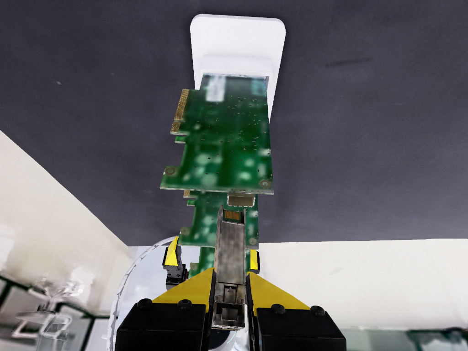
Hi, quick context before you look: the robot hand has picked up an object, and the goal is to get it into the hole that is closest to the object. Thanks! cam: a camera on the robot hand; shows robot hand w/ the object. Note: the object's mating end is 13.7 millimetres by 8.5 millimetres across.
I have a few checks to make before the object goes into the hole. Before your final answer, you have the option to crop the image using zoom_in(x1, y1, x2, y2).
zoom_in(140, 170, 300, 330)
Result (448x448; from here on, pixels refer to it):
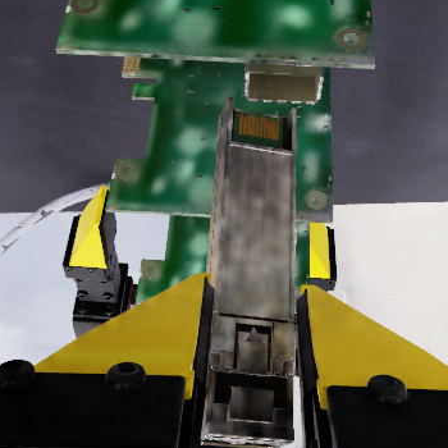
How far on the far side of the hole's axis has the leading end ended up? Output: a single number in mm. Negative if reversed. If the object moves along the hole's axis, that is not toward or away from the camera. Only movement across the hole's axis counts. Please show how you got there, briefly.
Leading end at x=257, y=108, hole at x=283, y=87
Gap along the axis ≈ 6.3 mm
Pushed straight in, it lands at x=259, y=82
Its miss has a component of 4.4 px toward the camera
Scale that way ≈ 2.77 px/mm
Offset = 4.4 / 2.77 = 1.6 mm
Answer: -1.6
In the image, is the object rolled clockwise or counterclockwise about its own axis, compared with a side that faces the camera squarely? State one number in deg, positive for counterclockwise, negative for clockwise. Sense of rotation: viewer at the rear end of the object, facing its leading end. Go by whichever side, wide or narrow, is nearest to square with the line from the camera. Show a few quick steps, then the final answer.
Across its leading end, its midline runs from x=223, y=102 to x=291, y=114
Square to the camera, that would run from x=222, y=107 to x=292, y=110
So it's rolled about 15° clockwise
Answer: -15
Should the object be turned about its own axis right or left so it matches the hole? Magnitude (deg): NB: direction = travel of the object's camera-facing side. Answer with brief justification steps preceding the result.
Across its leading end, its midline runs from x=223, y=102 to x=291, y=114
Matched to the hole, that would run from x=222, y=107 to x=292, y=110
So it's rolled about 15° right
Answer: 15° left
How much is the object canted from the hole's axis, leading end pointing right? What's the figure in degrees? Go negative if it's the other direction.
0
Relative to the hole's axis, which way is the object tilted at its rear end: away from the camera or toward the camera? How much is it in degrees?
3° away
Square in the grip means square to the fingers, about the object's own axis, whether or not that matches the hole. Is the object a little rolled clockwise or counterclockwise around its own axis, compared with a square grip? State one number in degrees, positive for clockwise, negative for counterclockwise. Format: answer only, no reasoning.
14
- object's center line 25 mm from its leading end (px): x=251, y=235
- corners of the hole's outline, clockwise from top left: x=248, y=72, x=319, y=75, x=315, y=102, x=248, y=98
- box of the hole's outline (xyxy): [248, 72, 319, 102]
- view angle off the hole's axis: 56°
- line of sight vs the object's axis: 62°
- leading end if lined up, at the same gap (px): x=282, y=114
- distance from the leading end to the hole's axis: 5.1 mm
